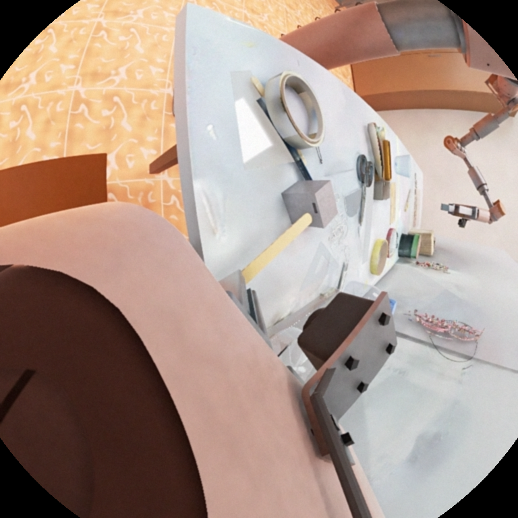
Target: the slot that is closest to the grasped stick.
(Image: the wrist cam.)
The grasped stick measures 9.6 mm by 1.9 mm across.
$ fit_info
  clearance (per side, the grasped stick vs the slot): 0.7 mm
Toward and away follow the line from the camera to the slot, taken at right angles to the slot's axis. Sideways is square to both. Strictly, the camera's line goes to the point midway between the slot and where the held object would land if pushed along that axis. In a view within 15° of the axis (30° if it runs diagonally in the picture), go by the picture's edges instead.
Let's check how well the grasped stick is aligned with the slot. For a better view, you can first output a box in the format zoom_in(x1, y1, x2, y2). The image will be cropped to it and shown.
zoom_in(260, 170, 360, 270)
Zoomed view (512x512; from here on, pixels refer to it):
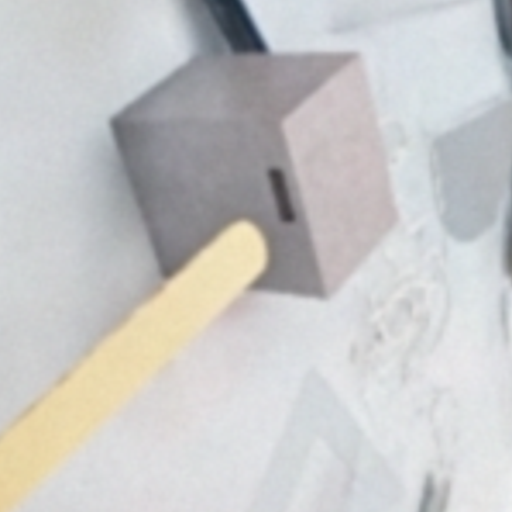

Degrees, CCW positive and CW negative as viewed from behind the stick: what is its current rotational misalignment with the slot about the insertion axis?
13.6°

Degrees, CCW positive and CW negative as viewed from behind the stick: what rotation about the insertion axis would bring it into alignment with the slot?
-13.6°

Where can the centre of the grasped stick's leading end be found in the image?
(257, 237)

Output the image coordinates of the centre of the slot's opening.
(281, 195)

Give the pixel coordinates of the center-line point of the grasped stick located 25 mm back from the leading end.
(174, 315)

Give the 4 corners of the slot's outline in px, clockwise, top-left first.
(266, 167), (281, 168), (296, 223), (281, 221)

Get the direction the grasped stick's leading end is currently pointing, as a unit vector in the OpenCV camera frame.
[0.67, -0.61, 0.42]

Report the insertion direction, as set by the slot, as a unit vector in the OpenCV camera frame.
[0.66, -0.62, 0.43]

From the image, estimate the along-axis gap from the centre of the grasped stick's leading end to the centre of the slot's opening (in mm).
9.3

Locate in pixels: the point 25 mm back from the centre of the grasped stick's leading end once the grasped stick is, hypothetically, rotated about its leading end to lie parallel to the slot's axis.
(177, 316)

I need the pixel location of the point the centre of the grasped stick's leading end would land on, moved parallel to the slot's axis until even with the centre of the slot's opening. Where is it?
(283, 211)
